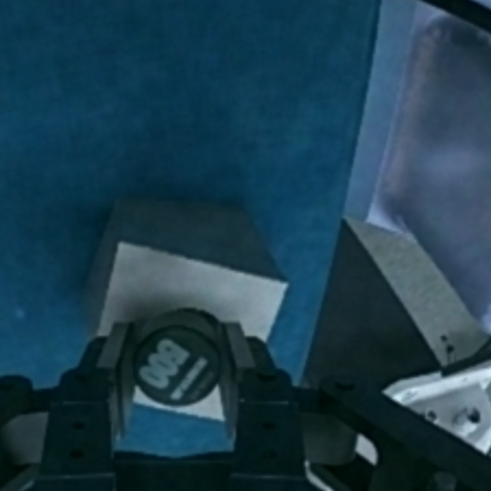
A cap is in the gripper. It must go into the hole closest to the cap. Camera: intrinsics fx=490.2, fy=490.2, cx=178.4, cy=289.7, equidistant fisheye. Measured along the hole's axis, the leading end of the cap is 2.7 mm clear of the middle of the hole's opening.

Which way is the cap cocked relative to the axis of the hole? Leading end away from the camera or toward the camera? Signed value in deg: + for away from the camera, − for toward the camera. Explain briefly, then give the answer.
If it were straight, the cap would be seen about 29° from end-on
It's seen about 23° from end-on
Its back end leans 29 - 23 = 6° toward the camera, so its leading end points away from the camera
=> 6
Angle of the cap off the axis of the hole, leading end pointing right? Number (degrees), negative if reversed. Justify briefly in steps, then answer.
Leading end at [177, 349]
10 mm back along its center line: [177, 362]
If it were straight, that would be at [178, 365]
The difference has a component of 0.7 px left
At about 3.14 px/mm, that's 0.7 / 3.14 = 0.2 mm
Its back end leans asin(0.2 / 10) = 1° that way, so its leading end points right
=> 1
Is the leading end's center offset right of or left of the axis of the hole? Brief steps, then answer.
Leading end at [177, 349], hole at [187, 346]
Gap along the axis ≈ 2.7 mm
Pushed straight in, it lands at [177, 346]
Its miss has a component of 9.8 px left
Scale that way ≈ 2.93 px/mm
Offset = 9.8 / 2.93 = 3.3 mm
=> left
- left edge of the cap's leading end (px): [136, 352]
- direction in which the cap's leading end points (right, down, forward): [0.00, -0.28, 0.96]
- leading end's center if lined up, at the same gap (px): [187, 350]
